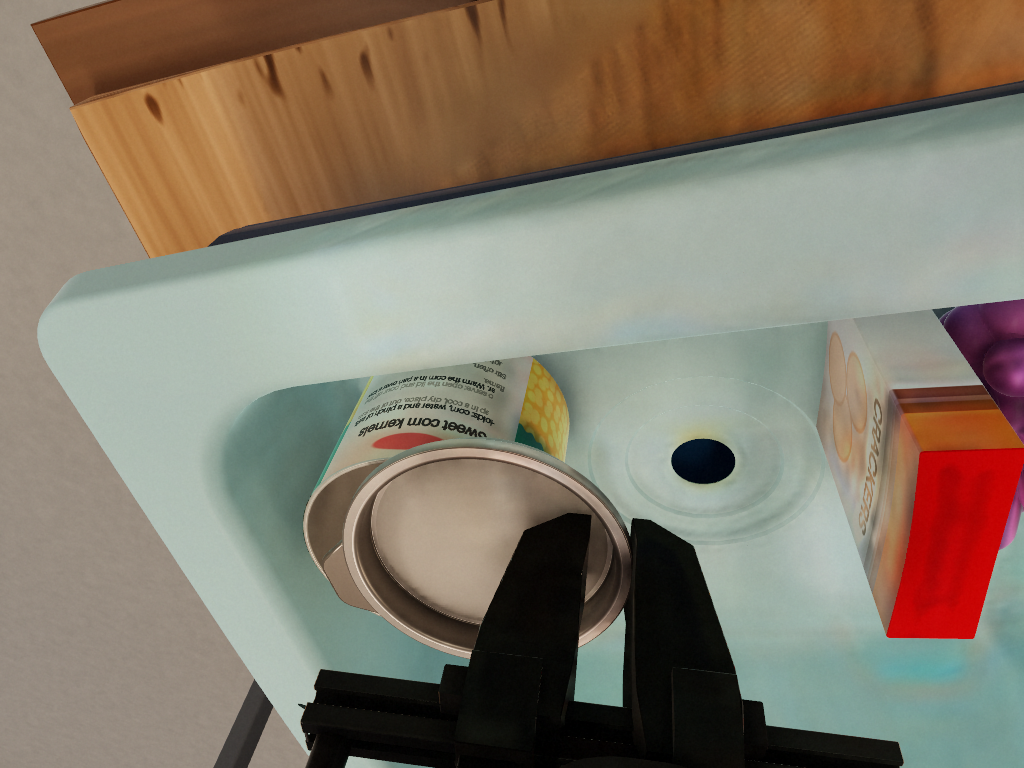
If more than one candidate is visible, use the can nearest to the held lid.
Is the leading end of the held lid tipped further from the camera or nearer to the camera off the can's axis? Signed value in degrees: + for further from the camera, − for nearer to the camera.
5
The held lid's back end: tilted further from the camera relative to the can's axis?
No
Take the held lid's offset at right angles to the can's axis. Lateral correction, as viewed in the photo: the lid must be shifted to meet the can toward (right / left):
Left
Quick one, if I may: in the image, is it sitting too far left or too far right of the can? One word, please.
right
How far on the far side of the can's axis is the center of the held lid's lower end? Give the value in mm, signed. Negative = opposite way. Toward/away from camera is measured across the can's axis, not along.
-17.1
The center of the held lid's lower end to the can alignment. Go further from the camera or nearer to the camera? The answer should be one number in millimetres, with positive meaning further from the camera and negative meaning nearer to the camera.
17.1
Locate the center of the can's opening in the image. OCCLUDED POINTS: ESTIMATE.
[424, 553]
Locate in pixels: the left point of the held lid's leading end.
[371, 504]
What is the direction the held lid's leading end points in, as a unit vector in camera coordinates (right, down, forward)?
[0.13, -0.52, 0.84]
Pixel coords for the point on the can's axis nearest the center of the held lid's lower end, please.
[419, 568]
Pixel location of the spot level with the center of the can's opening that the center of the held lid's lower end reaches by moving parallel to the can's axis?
[494, 521]
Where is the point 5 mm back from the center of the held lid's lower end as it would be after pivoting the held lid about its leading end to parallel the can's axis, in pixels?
[487, 553]
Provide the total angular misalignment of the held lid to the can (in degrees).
5°
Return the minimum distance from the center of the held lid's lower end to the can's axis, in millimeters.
21.9 mm
